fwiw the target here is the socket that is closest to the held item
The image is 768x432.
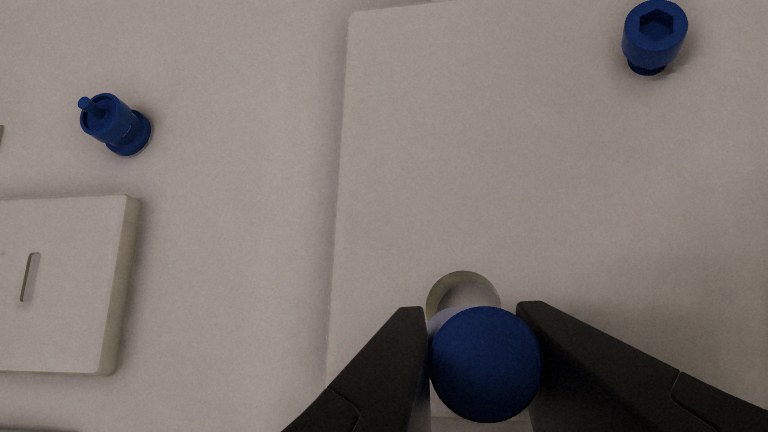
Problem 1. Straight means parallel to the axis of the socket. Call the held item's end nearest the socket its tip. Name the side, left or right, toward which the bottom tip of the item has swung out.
left
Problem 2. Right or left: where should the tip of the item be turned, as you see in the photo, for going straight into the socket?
right
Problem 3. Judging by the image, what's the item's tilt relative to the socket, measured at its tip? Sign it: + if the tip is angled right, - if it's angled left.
-12°
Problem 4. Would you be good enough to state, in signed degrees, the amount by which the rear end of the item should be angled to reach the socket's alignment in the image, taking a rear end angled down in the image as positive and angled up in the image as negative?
-10°
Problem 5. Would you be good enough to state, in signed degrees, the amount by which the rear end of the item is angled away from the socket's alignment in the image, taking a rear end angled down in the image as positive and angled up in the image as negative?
+10°
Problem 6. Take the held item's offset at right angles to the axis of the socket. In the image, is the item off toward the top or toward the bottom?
Bottom
